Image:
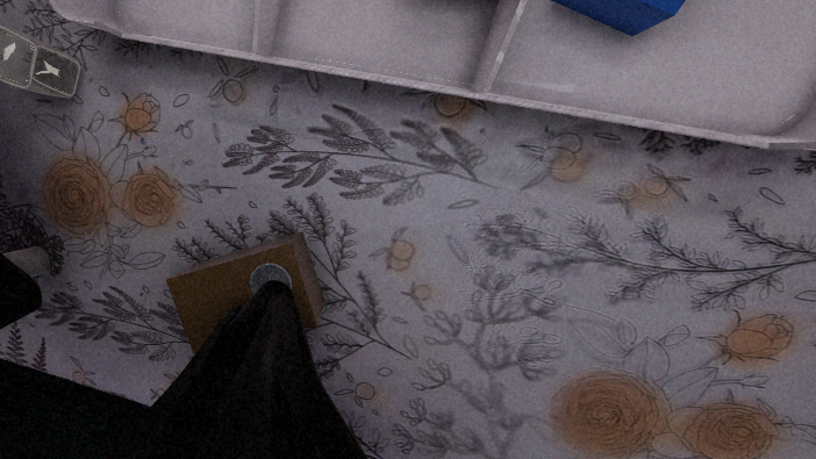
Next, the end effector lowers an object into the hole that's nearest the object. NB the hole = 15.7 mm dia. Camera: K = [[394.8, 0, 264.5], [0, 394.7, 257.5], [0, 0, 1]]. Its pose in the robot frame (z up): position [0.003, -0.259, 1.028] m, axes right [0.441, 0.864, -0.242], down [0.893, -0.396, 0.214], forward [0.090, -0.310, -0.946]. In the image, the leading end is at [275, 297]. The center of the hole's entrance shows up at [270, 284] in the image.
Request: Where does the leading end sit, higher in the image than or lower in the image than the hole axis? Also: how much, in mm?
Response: Lower, 5 mm
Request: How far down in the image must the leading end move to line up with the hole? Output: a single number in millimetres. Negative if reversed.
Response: -5
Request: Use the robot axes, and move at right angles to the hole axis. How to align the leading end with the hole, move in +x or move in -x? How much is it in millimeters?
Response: -x, 6 mm
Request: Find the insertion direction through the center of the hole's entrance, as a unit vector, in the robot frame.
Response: [0.00, 0.00, -1.00]
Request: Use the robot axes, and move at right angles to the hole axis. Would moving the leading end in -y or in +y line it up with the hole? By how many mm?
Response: 0 mm
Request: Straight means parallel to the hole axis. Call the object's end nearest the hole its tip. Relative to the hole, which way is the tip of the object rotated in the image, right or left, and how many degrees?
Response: Right, 3 degrees
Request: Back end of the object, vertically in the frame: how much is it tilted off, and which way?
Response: 6°, down
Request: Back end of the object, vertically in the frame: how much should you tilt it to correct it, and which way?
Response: 6°, up
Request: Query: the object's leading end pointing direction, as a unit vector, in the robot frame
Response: [-0.06, 0.10, -0.99]
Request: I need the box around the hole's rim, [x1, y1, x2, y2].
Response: [251, 264, 290, 303]
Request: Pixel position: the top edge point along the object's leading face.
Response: [275, 279]
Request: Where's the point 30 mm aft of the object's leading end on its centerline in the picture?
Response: [250, 334]
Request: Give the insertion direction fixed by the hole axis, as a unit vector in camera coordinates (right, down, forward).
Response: [0.24, -0.21, 0.95]
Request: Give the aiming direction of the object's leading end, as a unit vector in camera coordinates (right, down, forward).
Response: [0.30, -0.31, 0.90]
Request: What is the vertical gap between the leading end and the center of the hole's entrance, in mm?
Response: 1 mm
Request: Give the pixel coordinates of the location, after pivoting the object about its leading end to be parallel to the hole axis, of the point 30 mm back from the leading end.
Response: [255, 326]
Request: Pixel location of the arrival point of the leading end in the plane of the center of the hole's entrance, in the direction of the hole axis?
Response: [276, 297]
